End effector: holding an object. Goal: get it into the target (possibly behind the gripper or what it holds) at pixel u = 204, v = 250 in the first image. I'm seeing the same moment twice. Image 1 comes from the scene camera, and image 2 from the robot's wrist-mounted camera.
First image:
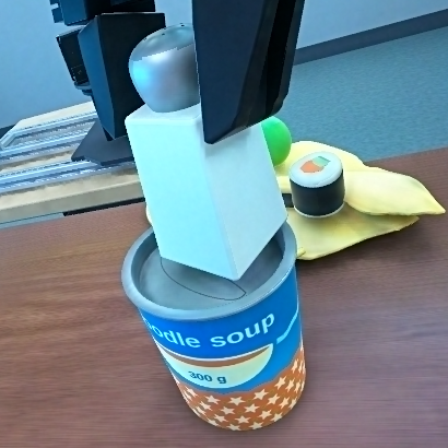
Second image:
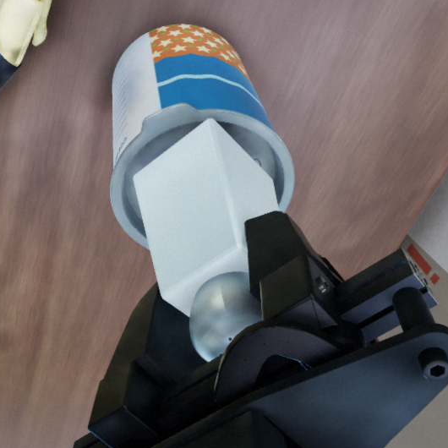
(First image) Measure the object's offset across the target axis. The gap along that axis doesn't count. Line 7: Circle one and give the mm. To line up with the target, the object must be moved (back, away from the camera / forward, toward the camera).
Forward, toward the camera, 1.4 mm
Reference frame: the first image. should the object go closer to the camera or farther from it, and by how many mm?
closer to the camera, 1.4 mm
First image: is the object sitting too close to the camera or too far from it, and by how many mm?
too far from the camera, 1.4 mm
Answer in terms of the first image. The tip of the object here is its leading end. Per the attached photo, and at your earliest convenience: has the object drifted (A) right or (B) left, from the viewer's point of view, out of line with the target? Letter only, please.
A
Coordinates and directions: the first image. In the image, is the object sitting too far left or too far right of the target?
Right
